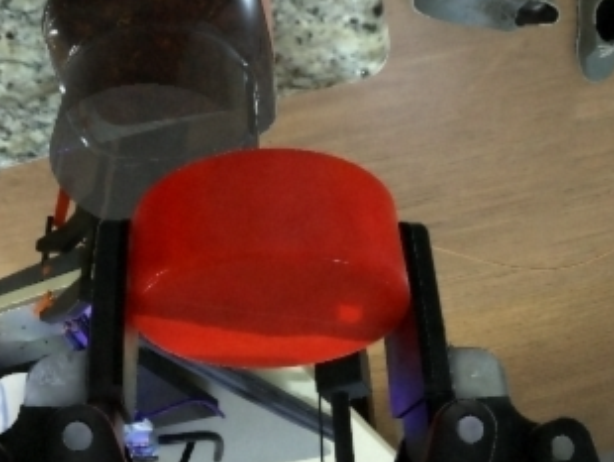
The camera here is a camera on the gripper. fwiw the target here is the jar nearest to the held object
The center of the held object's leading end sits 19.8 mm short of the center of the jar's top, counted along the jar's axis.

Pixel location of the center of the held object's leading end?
(264, 226)
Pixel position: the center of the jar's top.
(153, 167)
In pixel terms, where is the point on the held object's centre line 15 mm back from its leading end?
(267, 290)
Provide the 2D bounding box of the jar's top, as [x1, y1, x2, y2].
[48, 83, 260, 233]
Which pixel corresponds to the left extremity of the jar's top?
(48, 165)
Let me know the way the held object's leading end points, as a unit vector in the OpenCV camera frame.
[-0.05, -0.82, 0.57]
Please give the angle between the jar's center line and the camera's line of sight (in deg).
47
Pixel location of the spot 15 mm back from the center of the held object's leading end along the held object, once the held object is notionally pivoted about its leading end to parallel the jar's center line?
(268, 286)
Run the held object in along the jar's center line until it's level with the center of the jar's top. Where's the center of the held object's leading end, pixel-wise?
(261, 159)
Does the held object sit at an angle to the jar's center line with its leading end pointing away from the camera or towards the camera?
Towards
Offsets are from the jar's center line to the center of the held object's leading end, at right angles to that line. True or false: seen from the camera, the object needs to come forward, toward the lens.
False
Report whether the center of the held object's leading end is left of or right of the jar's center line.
Right
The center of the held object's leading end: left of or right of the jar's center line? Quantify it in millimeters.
25.1 mm right
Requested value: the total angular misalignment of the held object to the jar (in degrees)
6
